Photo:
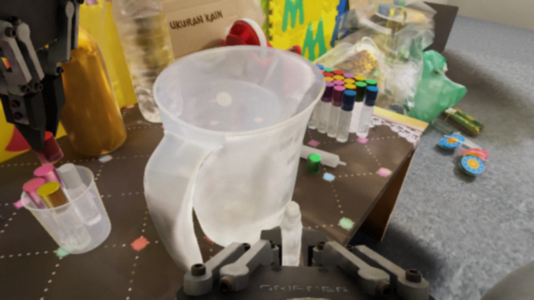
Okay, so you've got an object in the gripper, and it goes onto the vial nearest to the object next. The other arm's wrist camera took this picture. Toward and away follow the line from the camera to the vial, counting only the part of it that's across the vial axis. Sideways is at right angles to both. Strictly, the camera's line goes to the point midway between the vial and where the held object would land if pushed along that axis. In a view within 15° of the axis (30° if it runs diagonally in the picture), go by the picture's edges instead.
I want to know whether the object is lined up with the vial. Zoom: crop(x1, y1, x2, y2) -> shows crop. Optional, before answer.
crop(0, 110, 100, 210)
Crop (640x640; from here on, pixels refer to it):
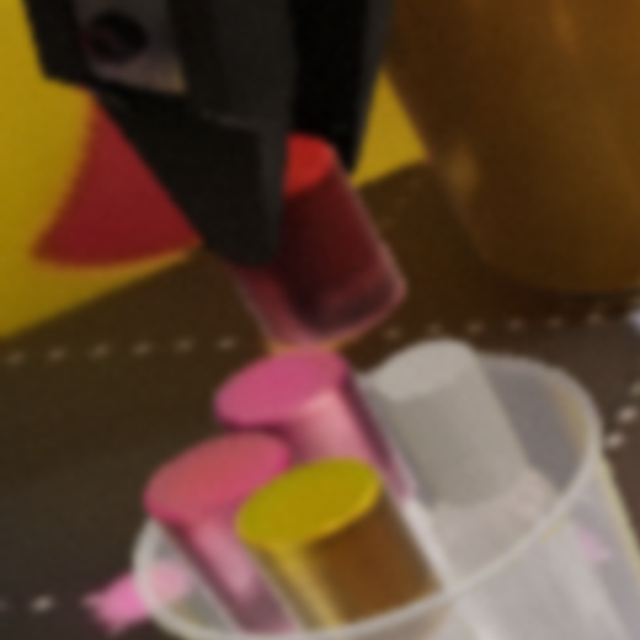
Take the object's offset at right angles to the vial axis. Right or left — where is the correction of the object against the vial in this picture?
Right
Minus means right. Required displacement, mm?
-5.8 mm
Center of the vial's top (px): [423, 368]
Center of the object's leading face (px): [335, 307]
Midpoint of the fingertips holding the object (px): [285, 228]
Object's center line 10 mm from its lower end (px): [303, 249]
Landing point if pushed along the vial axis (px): [375, 379]
